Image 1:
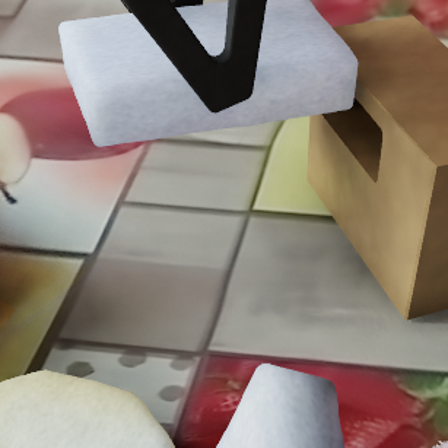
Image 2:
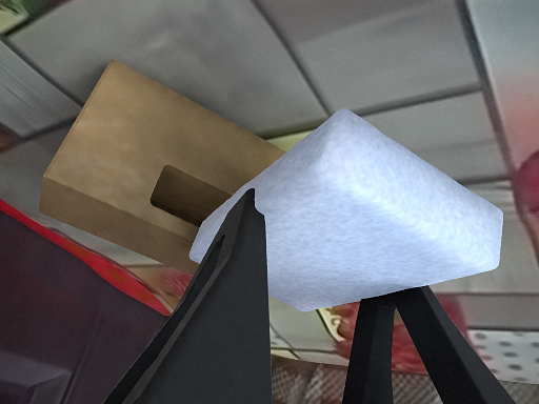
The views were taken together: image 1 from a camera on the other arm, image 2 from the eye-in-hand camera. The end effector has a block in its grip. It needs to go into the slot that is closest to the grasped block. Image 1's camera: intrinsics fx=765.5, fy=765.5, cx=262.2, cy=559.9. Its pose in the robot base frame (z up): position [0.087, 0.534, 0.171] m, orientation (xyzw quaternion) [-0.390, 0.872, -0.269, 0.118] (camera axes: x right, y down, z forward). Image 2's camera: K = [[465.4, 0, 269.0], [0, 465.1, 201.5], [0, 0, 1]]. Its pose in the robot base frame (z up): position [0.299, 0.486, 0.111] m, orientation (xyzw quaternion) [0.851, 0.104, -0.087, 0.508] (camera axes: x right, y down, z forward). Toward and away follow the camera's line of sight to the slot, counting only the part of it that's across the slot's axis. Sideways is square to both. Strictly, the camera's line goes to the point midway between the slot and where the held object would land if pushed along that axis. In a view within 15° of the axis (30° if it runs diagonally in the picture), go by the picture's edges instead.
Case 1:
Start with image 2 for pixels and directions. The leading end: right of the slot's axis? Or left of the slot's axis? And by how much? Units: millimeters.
14.0 mm right
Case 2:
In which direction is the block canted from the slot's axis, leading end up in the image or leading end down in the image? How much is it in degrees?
1° up
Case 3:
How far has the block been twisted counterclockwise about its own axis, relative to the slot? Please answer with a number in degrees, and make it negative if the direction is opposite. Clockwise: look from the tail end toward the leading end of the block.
-2
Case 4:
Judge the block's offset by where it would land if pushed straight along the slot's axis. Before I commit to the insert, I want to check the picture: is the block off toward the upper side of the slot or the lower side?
It's off toward the lower side in the picture.
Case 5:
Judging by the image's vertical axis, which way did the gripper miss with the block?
Down
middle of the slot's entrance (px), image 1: (349, 121)
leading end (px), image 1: (329, 49)
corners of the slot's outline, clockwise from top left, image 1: (323, 60), (383, 130), (376, 185), (319, 113)
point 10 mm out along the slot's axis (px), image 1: (323, 125)
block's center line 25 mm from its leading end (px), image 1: (262, 58)
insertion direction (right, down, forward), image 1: [0.94, -0.27, 0.19]
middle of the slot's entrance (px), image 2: (220, 212)
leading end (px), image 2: (253, 268)
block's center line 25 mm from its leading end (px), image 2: (285, 254)
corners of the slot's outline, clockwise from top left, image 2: (165, 162), (284, 220), (273, 260), (147, 204)
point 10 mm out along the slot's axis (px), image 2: (230, 204)
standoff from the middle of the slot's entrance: 0.9 mm
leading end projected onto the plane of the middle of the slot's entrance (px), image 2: (252, 268)
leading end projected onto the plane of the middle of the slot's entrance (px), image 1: (332, 48)
